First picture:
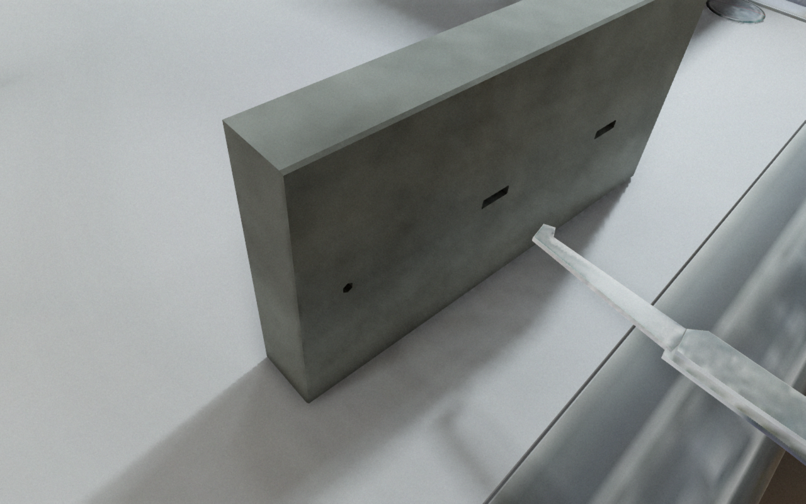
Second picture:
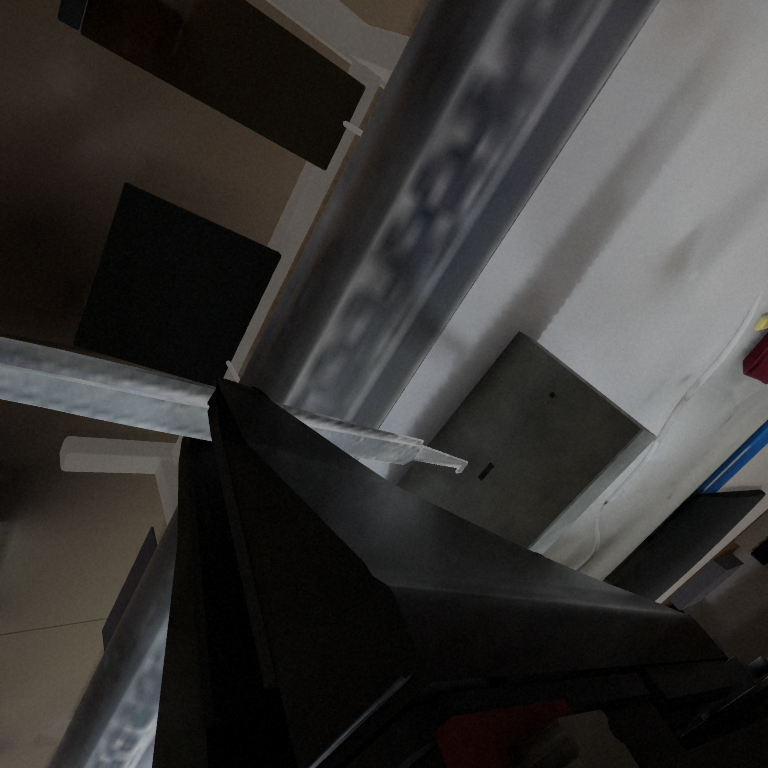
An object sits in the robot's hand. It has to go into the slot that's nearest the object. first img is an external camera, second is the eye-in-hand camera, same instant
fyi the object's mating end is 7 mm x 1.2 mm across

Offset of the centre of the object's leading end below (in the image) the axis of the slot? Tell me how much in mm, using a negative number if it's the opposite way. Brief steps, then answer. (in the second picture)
Leading end at (464, 467), slot at (485, 471)
Gap along the axis ≈ 10.8 mm
Pushed straight in, it lands at (479, 470)
Its miss has a component of 0.2 px up in the image
Scale that way ≈ 2.48 px/mm
Offset = 0.2 / 2.48 = 0.1 mm
Final answer: -0.1

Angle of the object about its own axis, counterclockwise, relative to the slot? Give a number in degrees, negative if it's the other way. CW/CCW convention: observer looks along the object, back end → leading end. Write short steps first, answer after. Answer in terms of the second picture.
Across its leading end, its midline runs from (459, 472) to (469, 462)
Matched to the slot, that would run from (460, 472) to (469, 462)
So it's rolled about 1° clockwise
Final answer: -1

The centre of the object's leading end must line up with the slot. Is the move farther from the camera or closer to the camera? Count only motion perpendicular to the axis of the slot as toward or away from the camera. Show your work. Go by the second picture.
The second picture: leading end at (464, 467), slot at (485, 471)
The first picture: leading end at (536, 229), slot at (495, 197)
Let g be the gap along the axis, d the offset away from the second picture's camera, and s the offset downward in the second picture
s ≈ -0.1 mm
In the second picture it looks 8.3 mm out along the axis: 0.53 g + 0.85 d = 8.3
In the first picture it looks 11.1 mm out along the axis: 0.9 g + 0.42 d + 0.07 s = 11.1
Solving: g = 11.0 mm, d = 2.9 mm
Final answer: Closer

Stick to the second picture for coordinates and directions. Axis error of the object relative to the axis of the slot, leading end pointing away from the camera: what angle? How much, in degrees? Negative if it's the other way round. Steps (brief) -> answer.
Leading end at (464, 467)
50 mm back along its center line: (384, 451)
If it were straight, that would be at (377, 450)
The difference has a component of 6.3 px closer to the camera
At about 2.25 px/mm, that's 6.3 / 2.25 = 2.8 mm
Its back end leans asin(2.8 / 50) = 3° that way, so its leading end points farther from the camera
Final answer: 3
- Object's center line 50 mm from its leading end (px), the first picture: (759, 387)
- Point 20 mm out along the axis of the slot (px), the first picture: (568, 249)
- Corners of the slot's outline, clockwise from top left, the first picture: (483, 200), (509, 184), (507, 193), (481, 209)
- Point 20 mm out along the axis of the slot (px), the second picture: (457, 466)
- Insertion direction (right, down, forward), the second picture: [0.68, 0.23, 0.70]
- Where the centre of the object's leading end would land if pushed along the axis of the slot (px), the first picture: (498, 202)
